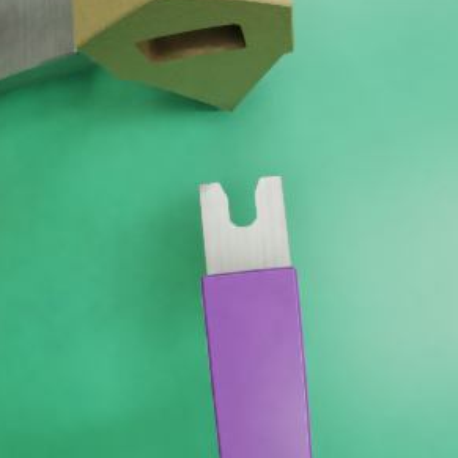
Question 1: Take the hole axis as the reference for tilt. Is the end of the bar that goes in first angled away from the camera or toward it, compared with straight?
away

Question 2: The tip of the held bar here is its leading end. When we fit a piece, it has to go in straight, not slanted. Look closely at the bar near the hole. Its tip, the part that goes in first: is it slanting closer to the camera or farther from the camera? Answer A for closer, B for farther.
B

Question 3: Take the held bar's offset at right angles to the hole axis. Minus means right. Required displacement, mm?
7.0 mm

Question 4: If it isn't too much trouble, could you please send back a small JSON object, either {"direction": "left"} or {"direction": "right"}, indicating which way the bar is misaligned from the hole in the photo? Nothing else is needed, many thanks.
{"direction": "right"}

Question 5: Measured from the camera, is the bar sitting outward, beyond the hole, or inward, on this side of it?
Outward
